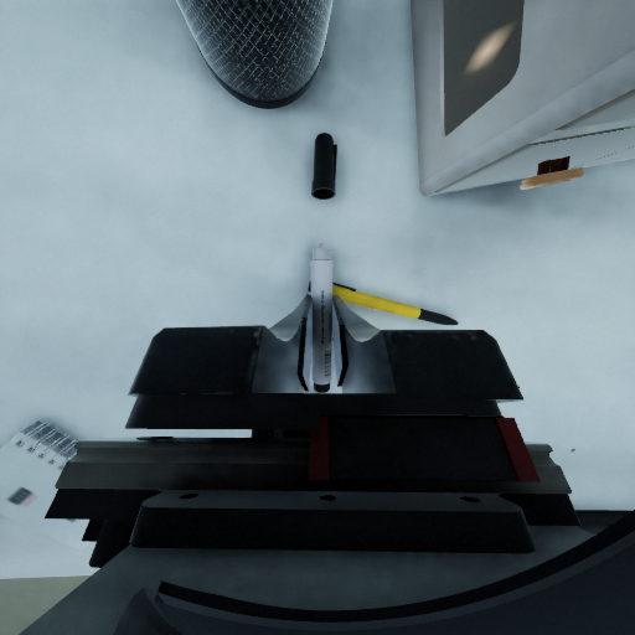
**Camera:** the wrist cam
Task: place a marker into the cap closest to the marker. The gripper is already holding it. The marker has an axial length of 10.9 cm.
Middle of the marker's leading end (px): (322, 242)
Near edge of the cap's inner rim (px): (323, 188)
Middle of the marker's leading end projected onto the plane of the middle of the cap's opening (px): (322, 193)
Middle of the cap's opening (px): (323, 194)
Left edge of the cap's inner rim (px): (313, 194)
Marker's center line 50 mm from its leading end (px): (322, 313)
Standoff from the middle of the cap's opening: 31 mm
